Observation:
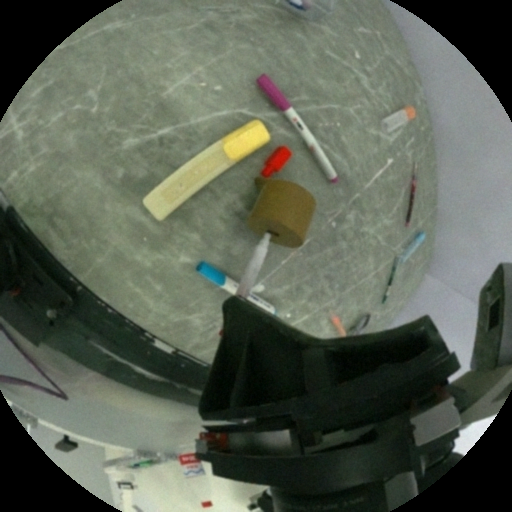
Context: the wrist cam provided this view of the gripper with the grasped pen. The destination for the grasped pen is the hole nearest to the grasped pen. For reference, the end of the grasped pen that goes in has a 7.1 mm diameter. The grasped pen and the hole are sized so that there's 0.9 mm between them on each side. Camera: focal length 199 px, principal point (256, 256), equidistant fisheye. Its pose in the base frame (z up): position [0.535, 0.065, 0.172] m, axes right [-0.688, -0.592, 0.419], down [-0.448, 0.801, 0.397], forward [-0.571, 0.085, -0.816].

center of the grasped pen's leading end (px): (269, 230)
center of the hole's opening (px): (274, 233)
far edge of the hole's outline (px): (273, 235)
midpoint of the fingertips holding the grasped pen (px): (246, 299)
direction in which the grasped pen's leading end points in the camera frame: [0.39, -0.88, 0.27]
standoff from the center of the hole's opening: 0.5 mm
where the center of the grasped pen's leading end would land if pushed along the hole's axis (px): (269, 229)

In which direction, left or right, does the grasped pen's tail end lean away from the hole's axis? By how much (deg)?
right, 1°

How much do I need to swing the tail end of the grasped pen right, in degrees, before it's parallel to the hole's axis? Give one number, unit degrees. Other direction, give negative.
-1

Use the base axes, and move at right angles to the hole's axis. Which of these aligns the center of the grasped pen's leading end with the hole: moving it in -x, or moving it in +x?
-x

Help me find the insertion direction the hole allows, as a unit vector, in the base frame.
[0.00, -0.93, -0.36]

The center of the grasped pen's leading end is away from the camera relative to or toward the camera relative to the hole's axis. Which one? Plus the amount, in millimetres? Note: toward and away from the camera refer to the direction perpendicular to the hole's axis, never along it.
Unclear from this view: somewhere between 9.0 mm toward and 1.0 mm away. A closer look or another angle would help.

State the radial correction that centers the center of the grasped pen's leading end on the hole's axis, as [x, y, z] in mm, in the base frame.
[-5.8, 0.1, -0.2]

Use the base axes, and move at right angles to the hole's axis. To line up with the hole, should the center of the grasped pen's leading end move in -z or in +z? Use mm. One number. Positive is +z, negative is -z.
-0.2
